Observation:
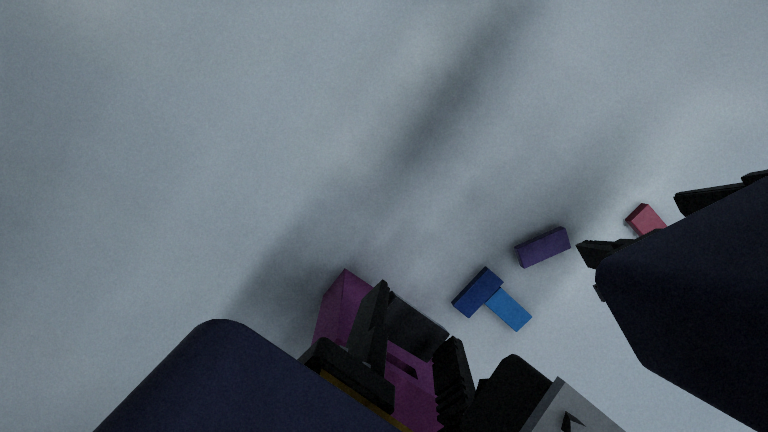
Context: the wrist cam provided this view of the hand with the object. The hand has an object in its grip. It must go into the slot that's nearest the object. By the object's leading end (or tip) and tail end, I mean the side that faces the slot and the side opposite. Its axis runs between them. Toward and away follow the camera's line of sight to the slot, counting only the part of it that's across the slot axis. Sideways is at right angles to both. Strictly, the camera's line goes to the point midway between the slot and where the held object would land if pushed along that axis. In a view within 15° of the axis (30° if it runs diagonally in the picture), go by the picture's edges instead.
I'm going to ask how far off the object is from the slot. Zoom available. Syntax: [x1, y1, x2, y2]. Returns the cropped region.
[290, 242, 480, 432]
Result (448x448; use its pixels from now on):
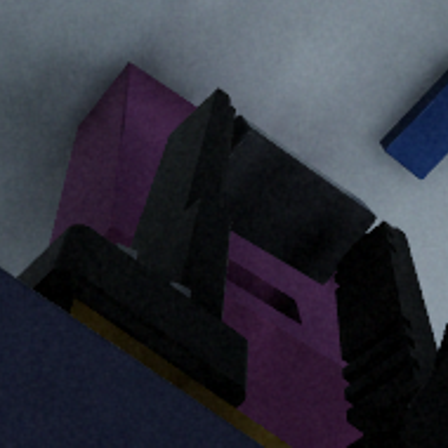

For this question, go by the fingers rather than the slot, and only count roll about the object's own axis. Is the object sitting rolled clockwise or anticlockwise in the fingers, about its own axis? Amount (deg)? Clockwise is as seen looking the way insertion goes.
anticlockwise, 15 degrees

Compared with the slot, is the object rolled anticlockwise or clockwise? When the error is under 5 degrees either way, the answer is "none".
anticlockwise

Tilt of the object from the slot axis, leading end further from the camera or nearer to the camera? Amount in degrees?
nearer, 9 degrees

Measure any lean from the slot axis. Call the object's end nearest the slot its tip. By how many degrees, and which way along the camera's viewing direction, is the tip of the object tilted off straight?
9° toward the camera

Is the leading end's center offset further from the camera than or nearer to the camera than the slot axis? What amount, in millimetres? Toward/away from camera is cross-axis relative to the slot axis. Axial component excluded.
nearer, 15.1 mm

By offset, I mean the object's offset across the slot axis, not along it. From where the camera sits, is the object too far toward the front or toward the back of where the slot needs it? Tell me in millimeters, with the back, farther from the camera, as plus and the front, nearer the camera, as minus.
-15.1 mm
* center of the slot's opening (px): (227, 268)
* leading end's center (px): (253, 239)
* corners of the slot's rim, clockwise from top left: (151, 209), (295, 300), (302, 326), (151, 232)
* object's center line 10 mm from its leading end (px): (283, 202)
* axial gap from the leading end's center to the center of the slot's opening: 16.2 mm
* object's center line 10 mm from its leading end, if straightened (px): (282, 204)
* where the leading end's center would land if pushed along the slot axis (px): (207, 294)
